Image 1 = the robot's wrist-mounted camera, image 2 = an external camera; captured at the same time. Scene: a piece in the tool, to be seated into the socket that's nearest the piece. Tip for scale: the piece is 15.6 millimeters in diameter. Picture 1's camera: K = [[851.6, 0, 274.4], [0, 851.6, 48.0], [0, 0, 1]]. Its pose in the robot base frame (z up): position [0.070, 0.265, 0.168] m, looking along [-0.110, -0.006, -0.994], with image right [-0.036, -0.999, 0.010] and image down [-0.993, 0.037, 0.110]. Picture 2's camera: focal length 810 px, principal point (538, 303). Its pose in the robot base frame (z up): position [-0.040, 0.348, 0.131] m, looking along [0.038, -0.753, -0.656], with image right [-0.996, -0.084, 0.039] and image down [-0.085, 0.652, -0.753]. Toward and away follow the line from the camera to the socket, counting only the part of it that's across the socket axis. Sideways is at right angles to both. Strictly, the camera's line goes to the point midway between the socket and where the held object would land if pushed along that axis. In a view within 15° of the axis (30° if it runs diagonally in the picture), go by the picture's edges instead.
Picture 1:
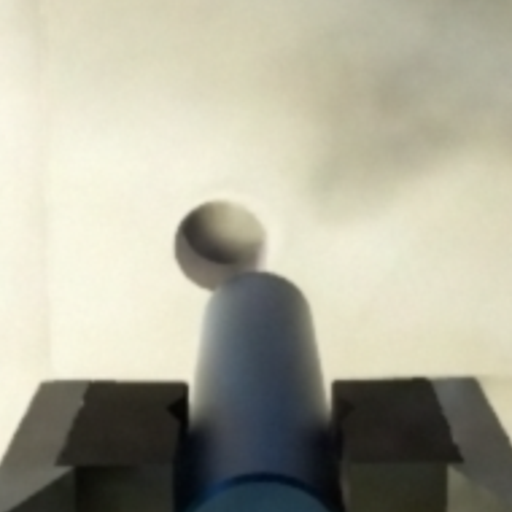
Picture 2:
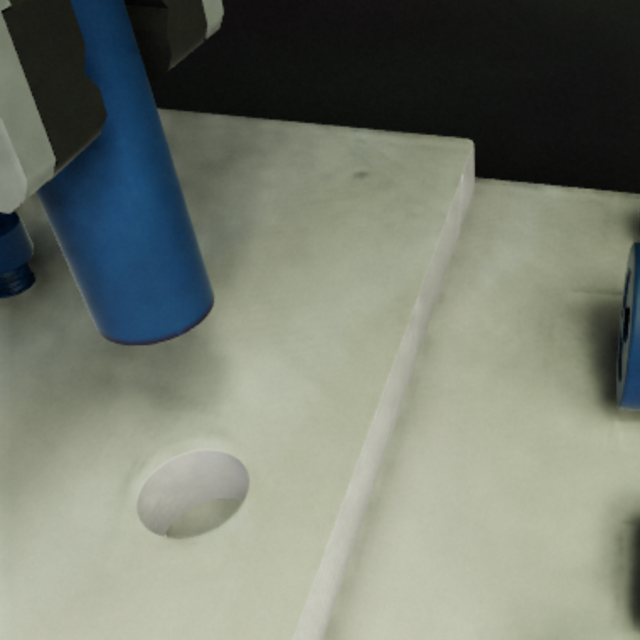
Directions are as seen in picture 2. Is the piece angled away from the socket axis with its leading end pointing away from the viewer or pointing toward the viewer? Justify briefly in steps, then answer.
Leading end at (156, 310)
20 mm back along its center line: (111, 188)
If it were straight, that would be at (113, 189)
The difference has a component of 2.3 px away from the viewer
At about 4.22 px/mm, that's 2.3 / 4.22 = 0.5 mm
Its rear end leans asin(0.5 / 20) = 1° that way, so its leading end points toward the viewer
Final answer: toward

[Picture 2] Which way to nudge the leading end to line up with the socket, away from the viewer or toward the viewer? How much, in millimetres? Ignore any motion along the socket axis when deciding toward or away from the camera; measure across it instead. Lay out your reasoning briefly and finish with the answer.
Picture 2: leading end at (156, 310), socket at (193, 491)
Picture 1: leading end at (257, 323), socket at (221, 246)
Let g be the gap along the axis, d the offset away from picture 2's camera, and s the offset to the right in picture 2
s ≈ 4.0 mm
In picture 2 it looks 25.3 mm out along the axis: 0.65 g + 0.76 d - 0.02 s = 25.3
In picture 1 it looks 9.8 mm out along the axis: 0.34 g - 0.7 d + 0.63 s = 9.8
Solving: g = 32.7 mm, d = 5.5 mm
Final answer: 5.5 mm toward
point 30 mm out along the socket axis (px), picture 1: (210, 317)
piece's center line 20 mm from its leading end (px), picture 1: (258, 393)
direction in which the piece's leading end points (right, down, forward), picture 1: [-0.03, -0.09, 1.00]
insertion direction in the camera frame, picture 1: [-0.01, -0.11, 0.99]
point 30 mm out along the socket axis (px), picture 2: (140, 358)
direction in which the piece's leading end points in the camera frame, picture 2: [-0.02, 0.77, 0.64]
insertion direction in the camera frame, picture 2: [-0.04, 0.75, 0.66]
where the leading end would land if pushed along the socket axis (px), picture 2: (210, 457)
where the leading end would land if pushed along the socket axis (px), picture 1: (259, 244)
